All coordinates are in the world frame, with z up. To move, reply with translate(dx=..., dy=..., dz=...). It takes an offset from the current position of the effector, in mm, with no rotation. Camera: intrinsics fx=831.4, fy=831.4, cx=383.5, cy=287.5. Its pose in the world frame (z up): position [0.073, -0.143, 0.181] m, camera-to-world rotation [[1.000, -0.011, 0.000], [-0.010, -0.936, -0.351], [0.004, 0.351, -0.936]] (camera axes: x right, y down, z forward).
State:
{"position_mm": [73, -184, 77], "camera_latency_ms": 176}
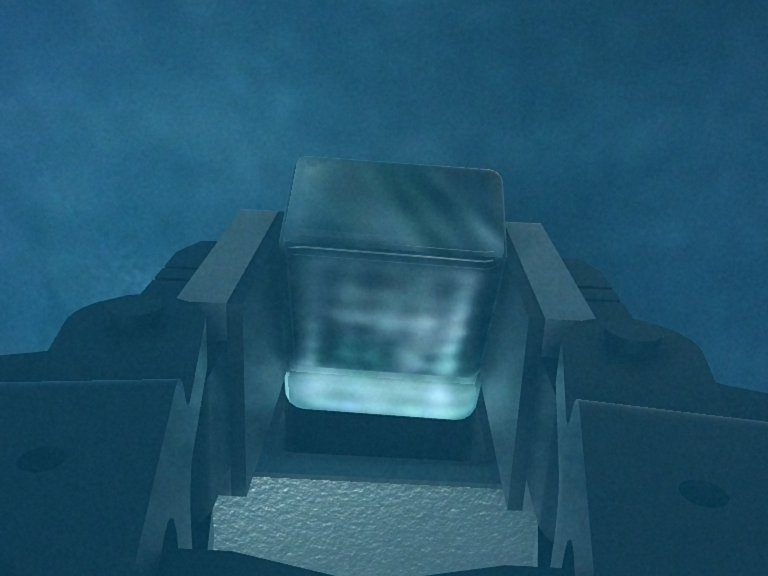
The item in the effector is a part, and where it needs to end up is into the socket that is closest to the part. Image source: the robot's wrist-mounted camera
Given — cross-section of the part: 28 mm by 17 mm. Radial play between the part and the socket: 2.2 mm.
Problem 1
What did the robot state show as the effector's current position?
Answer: [73, -184, 77]
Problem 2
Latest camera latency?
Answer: 176 ms
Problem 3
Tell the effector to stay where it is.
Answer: translate(dx=0, dy=0, dz=0)
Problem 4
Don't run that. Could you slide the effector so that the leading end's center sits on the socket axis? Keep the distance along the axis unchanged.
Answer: translate(dx=0, dy=0, dz=-4)
